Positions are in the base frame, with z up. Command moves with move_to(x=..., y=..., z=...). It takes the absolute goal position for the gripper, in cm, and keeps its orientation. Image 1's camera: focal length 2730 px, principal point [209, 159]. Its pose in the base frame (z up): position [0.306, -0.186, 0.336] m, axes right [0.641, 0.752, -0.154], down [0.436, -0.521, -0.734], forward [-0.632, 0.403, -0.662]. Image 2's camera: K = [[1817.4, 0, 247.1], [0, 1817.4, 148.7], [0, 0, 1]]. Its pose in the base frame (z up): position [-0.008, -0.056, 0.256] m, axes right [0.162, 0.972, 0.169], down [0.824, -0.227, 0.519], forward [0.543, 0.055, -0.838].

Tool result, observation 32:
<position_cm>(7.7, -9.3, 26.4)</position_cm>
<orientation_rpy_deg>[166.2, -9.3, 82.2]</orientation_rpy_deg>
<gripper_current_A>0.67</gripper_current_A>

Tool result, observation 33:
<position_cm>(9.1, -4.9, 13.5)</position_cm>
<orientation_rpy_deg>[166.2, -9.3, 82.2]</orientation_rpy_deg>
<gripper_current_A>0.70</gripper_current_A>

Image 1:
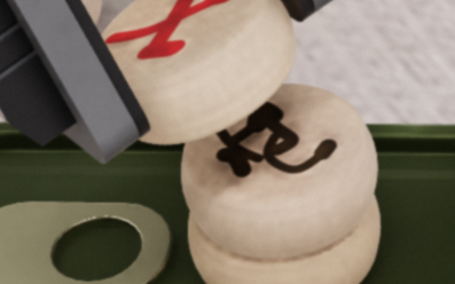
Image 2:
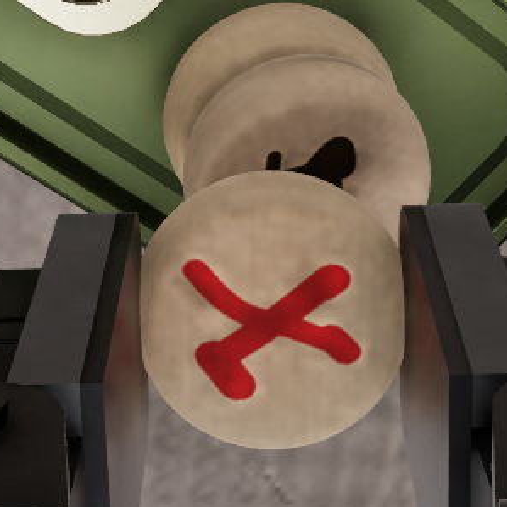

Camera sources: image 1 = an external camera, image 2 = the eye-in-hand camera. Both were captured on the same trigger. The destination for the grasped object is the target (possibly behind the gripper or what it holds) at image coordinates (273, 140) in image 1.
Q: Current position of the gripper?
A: (9.1, -4.9, 13.5)
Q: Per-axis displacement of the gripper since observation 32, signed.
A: (1.4, 4.4, -12.9)
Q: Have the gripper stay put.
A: move_to(x=9.1, y=-4.9, z=13.5)
